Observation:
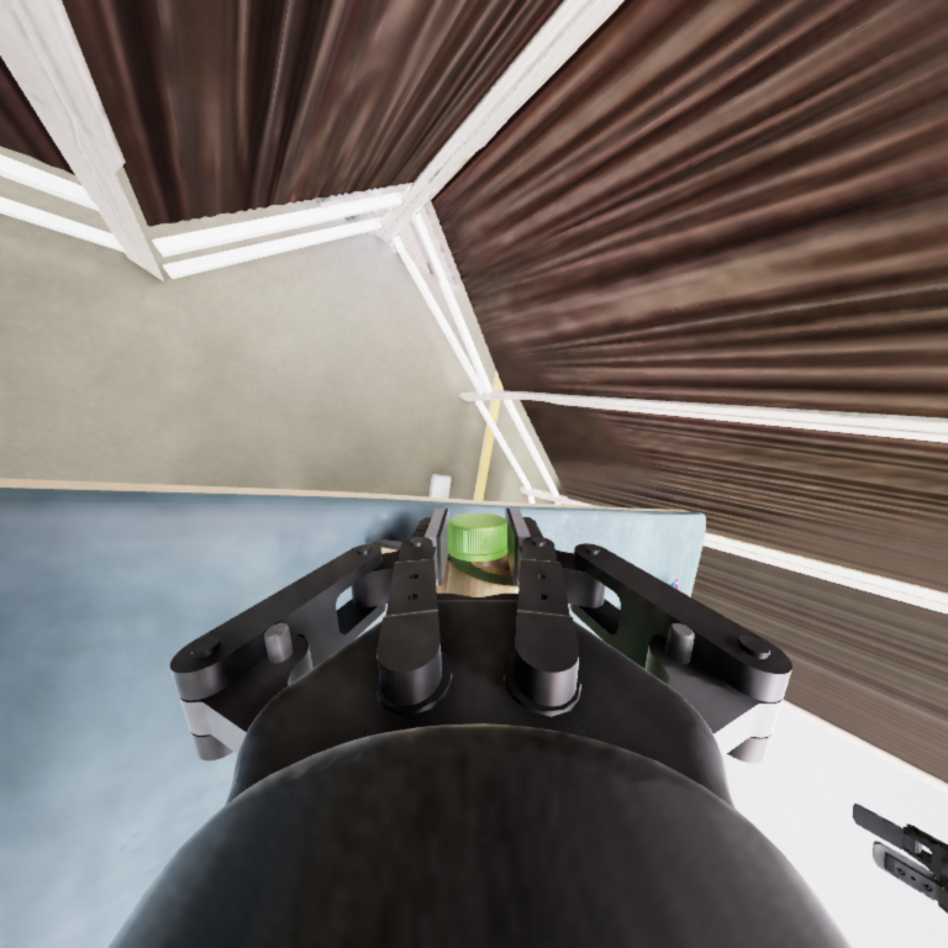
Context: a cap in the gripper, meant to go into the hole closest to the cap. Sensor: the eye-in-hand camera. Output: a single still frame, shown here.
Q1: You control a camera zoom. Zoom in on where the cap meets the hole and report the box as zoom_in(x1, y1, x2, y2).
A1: zoom_in(410, 460, 610, 660)
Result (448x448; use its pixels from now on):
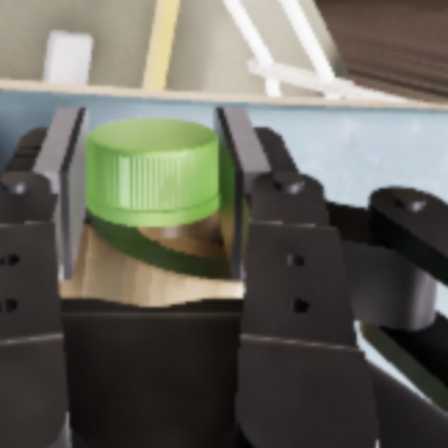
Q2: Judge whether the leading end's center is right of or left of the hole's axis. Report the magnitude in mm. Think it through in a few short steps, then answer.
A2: Leading end at (153, 200), hole at (202, 227)
Gap along the axis ≈ 5.1 mm
Pushed straight in, it lands at (150, 222)
Its miss has a component of 52.2 px left
Scale that way ≈ 4.41 px/mm
Offset = 52.2 / 4.41 = 11.8 mm
Answer: left, 11.8 mm
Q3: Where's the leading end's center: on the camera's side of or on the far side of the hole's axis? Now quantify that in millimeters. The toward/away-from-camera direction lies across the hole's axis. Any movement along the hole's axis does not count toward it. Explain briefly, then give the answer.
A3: Leading end at (153, 200), hole at (202, 227)
Gap along the axis ≈ 5.1 mm
Pushed straight in, it lands at (150, 222)
Its miss has a component of 2.7 px towards the camera
Scale that way ≈ 1.69 px/mm
Offset = 2.7 / 1.69 = 1.6 mm
Answer: camera's side, 1.6 mm
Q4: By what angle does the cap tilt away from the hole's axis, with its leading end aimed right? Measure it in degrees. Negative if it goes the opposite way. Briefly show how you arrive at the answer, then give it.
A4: Leading end at (153, 200)
10 mm back along its center line: (152, 157)
If it were straight, that would be at (158, 158)
The difference has a component of 5.7 px left
At about 4.45 px/mm, that's 5.7 / 4.45 = 1.3 mm
Its tail end leans asin(1.3 / 10) = 7° that way, so its leading end points right
Answer: 7
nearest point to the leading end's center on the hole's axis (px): (205, 206)
